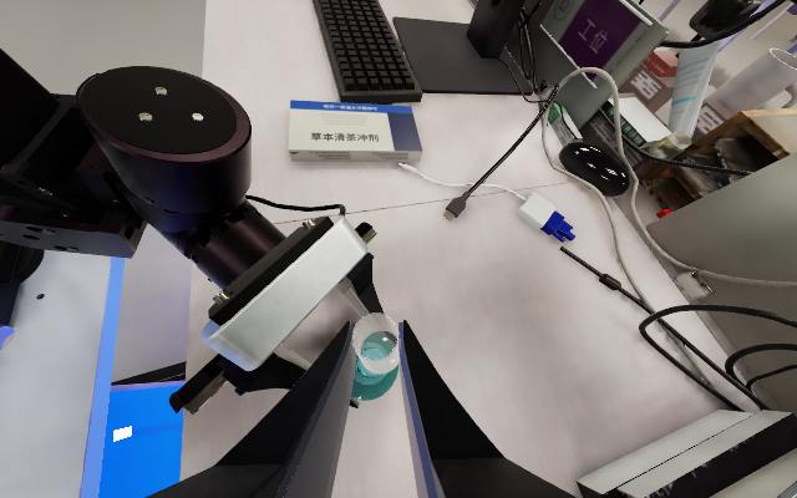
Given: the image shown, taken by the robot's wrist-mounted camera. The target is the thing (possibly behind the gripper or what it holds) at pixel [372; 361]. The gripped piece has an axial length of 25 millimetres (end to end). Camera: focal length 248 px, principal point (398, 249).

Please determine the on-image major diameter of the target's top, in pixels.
28 px

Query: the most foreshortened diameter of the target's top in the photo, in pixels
25 px

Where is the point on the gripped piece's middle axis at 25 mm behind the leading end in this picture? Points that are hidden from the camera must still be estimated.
(375, 335)

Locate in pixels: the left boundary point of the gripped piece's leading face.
(359, 351)

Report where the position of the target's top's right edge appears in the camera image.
(385, 361)

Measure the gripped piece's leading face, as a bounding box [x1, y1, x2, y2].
[359, 329, 402, 374]

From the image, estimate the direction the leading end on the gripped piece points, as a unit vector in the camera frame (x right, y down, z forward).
[0.03, 0.58, 0.81]

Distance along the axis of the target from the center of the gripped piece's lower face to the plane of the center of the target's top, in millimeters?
Hard to tell from nearly end-on: probably 20 to 37 mm. A look from the side would help.

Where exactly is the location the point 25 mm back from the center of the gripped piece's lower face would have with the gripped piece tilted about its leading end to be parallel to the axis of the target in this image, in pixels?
(387, 346)

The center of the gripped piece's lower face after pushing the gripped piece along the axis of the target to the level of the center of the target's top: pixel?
(376, 353)

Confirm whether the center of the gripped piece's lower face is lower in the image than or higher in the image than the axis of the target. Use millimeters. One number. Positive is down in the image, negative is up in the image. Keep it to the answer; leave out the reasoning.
-4.4

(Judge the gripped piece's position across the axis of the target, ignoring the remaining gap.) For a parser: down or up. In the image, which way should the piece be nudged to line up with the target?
down

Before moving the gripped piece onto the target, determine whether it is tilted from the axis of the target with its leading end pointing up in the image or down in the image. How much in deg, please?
Down, 9.9°

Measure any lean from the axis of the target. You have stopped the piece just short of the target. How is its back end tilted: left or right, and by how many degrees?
Left, 10.8°

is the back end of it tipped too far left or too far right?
left

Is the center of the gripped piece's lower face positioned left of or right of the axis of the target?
Right
